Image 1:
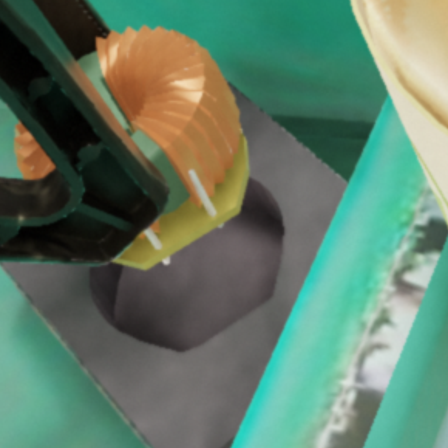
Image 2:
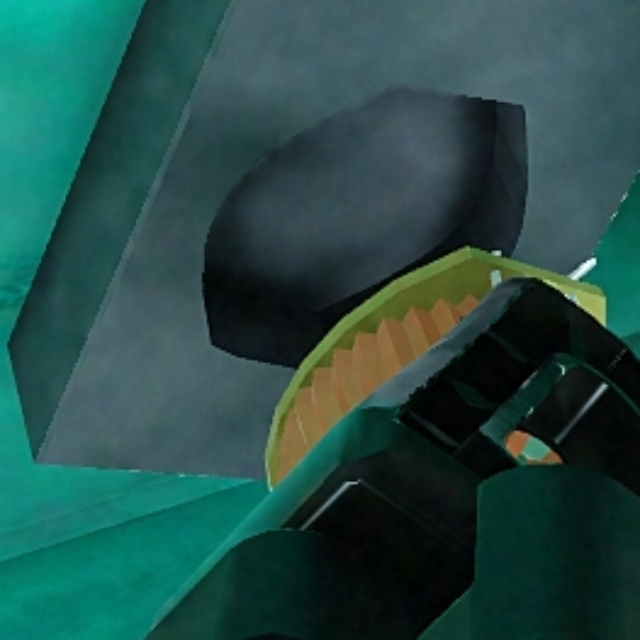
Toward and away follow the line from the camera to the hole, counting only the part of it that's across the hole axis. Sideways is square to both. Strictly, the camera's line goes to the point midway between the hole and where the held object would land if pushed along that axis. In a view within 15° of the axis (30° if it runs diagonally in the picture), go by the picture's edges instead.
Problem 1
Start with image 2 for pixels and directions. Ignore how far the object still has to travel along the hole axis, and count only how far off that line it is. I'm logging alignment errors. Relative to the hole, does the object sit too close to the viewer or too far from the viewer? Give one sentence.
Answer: It sits too far from the viewer.

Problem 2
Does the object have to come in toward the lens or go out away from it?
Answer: in
